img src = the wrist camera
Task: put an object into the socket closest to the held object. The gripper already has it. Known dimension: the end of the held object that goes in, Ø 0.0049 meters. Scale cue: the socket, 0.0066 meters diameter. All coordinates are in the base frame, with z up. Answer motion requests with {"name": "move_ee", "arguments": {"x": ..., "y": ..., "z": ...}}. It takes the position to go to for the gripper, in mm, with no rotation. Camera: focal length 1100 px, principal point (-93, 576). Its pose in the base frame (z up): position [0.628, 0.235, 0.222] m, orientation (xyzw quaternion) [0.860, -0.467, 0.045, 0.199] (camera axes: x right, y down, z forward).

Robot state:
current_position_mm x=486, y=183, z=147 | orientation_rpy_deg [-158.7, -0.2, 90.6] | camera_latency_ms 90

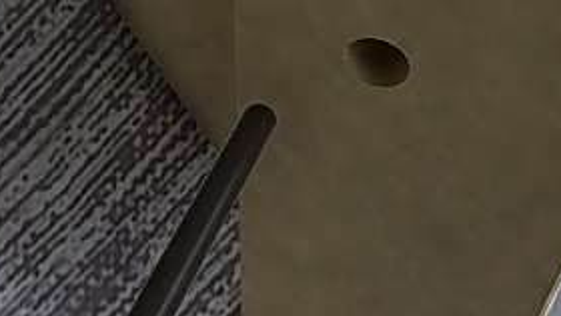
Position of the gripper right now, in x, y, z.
x=486, y=183, z=147
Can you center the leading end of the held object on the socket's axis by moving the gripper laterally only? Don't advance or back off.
{"name": "move_ee", "arguments": {"x": 488, "y": 180, "z": 158}}
